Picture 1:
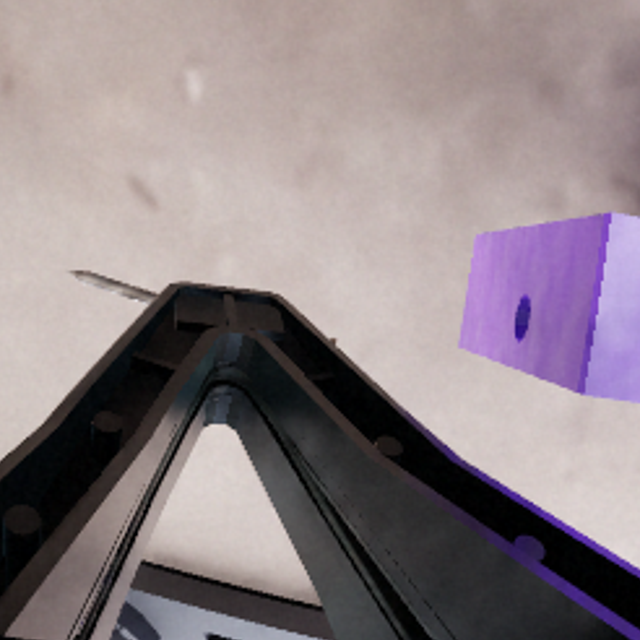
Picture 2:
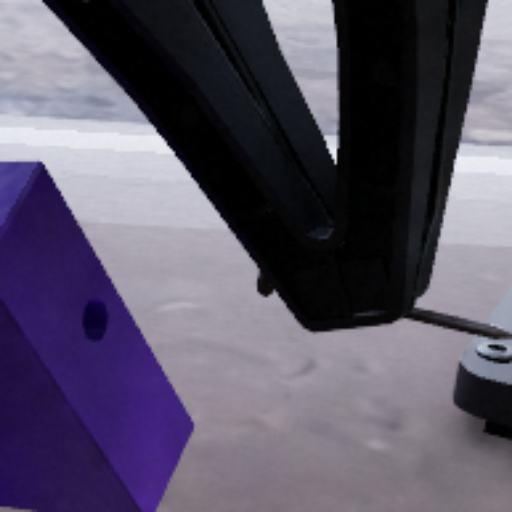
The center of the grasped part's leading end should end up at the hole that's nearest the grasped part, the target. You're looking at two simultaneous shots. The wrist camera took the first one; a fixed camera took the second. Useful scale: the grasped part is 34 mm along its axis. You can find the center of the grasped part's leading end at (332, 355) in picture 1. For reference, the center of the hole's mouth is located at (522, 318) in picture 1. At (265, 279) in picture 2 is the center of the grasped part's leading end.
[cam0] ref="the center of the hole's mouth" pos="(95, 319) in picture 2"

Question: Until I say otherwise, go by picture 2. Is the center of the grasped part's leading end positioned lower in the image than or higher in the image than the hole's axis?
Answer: higher

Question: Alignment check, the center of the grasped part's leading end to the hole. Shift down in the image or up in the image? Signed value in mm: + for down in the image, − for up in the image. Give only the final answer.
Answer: +6

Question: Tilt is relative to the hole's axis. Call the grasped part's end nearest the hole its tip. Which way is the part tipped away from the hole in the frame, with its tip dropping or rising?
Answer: rising

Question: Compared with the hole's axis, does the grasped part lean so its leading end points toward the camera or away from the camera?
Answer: away

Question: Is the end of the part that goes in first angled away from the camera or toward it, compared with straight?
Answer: away

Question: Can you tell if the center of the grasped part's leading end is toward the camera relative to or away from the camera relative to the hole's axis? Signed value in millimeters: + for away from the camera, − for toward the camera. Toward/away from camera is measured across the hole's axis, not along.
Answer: +5

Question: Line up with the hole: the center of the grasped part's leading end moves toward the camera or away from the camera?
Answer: toward
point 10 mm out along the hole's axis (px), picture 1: (443, 305)
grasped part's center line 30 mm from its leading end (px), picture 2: (487, 330)
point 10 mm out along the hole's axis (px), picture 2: (160, 323)
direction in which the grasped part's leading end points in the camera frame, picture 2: [-0.80, -0.27, 0.54]
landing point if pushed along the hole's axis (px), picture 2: (117, 274)
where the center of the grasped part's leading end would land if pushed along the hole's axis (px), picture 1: (512, 381)

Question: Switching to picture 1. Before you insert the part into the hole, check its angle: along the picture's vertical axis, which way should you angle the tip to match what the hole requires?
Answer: Up

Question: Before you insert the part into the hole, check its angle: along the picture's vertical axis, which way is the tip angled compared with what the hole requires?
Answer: Down

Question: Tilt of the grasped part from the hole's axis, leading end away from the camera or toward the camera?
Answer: toward

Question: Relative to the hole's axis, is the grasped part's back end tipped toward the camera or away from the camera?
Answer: away
